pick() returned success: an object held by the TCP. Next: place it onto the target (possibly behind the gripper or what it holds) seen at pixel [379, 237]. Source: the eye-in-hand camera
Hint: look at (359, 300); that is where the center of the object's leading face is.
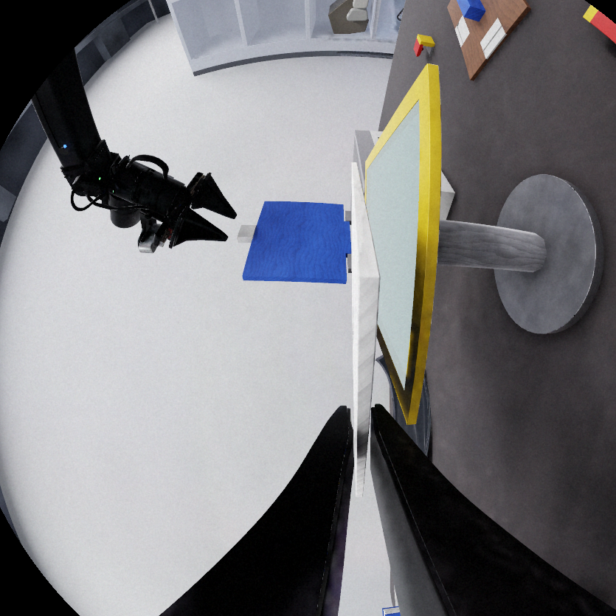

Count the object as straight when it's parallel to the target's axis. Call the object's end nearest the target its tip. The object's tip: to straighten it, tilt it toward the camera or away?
Away, by 3°.
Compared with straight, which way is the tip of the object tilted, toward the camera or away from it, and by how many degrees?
Toward the camera, 3°
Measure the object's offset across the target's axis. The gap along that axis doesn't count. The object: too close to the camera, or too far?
Too close
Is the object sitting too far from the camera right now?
No
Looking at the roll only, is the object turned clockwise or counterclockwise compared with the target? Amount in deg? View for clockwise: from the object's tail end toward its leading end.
Clockwise, 18°
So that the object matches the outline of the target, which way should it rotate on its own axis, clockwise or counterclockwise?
Counterclockwise
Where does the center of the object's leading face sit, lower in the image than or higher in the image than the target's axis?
Lower
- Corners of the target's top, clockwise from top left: (427, 61), (407, 427), (363, 299), (365, 161)
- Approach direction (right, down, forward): [1.00, -0.02, 0.08]
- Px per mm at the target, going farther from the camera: 0.4
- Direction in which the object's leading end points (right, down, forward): [1.00, -0.01, 0.02]
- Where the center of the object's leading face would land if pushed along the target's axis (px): (383, 300)
